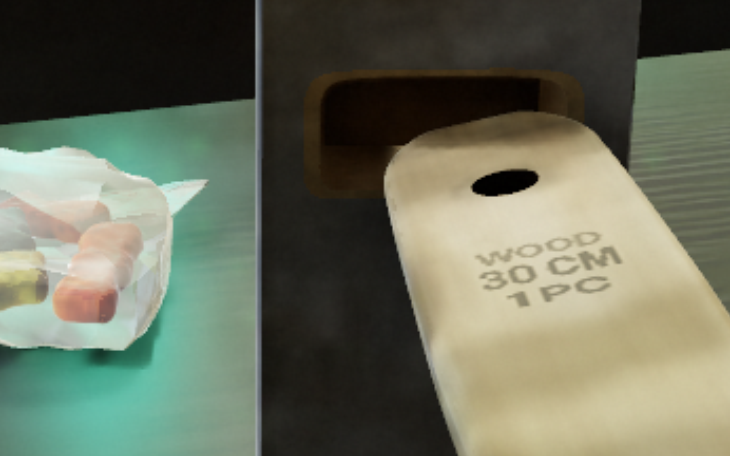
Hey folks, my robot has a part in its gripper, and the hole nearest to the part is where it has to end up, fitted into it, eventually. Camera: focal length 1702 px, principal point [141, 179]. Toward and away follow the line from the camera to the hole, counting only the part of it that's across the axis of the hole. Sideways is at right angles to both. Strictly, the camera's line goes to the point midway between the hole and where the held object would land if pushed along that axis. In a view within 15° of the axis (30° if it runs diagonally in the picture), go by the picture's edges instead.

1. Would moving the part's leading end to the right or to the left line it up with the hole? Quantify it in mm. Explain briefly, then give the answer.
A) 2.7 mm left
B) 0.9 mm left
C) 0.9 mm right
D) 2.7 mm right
Leading end at [476, 150], hole at [442, 134]
Gap along the axis ≈ 5.1 mm
Pushed straight in, it lands at [470, 137]
Its miss has a component of 24.6 px to the right
Scale that way ≈ 9.2 px/mm
Offset = 24.6 / 9.2 = 2.7 mm
Answer: A
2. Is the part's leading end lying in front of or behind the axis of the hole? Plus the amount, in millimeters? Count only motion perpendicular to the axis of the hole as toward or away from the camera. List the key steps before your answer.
Leading end at [476, 150], hole at [442, 134]
Gap along the axis ≈ 5.1 mm
Pushed straight in, it lands at [470, 137]
Its miss has a component of 14.0 px away from the viewer
Scale that way ≈ 8.64 px/mm
Offset = 14.0 / 8.64 = 1.6 mm
Answer: 1.6 mm behind
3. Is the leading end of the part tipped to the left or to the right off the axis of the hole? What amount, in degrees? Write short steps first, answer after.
Leading end at [476, 150]
50 mm back along its center line: [569, 327]
If it were straight, that would be at [559, 330]
The difference has a component of 10.6 px to the right
At about 12.8 px/mm, that's 10.6 / 12.8 = 0.8 mm
Its rear end leans asin(0.8 / 50) = 1° that way, so its leading end points to the left
Answer: 1° left
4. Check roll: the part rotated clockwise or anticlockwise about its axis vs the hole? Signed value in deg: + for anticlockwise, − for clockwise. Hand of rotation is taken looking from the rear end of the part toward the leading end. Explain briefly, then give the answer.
Across its leading end, its midline runs from [425, 162] to [528, 139]
Matched to the hole, that would run from [424, 151] to [529, 150]
So it's rolled about 13° anticlockwise
Answer: 13
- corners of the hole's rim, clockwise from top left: [320, 77], [569, 75], [562, 190], [319, 190]
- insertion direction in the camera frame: [0.06, -0.30, 0.95]
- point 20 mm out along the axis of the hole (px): [465, 190]
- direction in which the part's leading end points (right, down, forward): [0.04, -0.30, 0.95]
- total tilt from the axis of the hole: 1°
